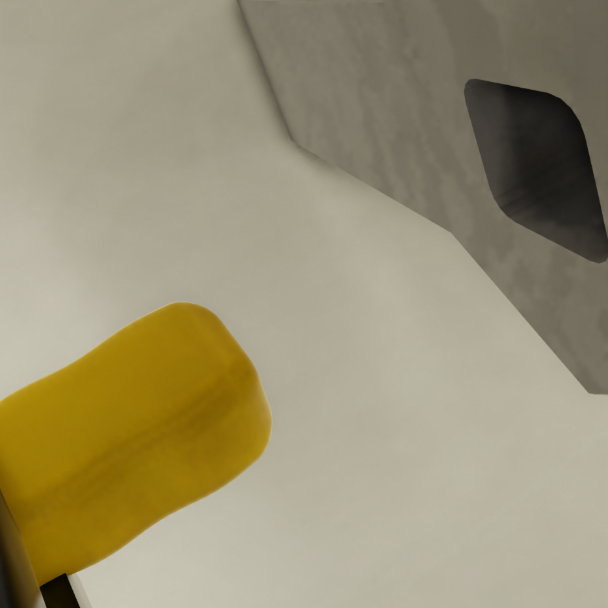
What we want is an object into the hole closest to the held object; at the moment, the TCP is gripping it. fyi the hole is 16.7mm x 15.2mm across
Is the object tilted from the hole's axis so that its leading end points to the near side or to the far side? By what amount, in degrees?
far side, 4°
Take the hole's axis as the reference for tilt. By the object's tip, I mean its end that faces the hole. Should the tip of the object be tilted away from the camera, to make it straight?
No
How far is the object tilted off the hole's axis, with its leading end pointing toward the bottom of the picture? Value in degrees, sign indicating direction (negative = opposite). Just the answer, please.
-3
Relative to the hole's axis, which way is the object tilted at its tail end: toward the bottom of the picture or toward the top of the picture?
down
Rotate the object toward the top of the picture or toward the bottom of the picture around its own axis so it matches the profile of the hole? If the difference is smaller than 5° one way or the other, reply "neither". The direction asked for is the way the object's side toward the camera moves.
up
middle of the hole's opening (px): (531, 167)
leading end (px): (245, 360)
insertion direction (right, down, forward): [0.89, -0.46, 0.04]
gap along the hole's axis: 0.029 m
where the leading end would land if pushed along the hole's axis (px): (552, 200)
